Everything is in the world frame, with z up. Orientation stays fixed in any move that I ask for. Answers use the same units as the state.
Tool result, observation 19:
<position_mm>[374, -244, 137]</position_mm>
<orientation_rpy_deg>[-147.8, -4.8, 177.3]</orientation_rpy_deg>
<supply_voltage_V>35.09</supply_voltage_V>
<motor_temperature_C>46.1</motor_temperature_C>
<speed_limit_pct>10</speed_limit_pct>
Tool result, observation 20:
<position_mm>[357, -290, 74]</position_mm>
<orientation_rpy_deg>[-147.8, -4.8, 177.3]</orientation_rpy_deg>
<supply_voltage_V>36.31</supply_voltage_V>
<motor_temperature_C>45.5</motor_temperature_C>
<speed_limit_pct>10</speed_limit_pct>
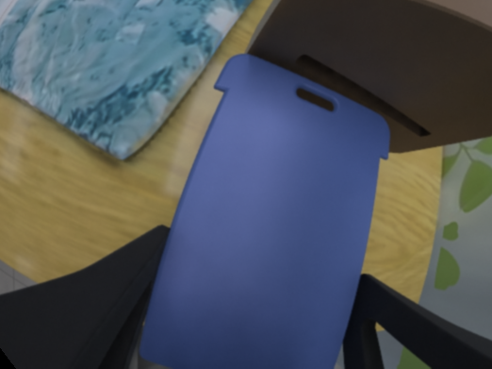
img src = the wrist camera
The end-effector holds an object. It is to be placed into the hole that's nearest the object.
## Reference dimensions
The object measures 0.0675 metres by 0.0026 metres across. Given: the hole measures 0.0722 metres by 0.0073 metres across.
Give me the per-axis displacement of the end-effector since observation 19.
[-17, -46, -63]
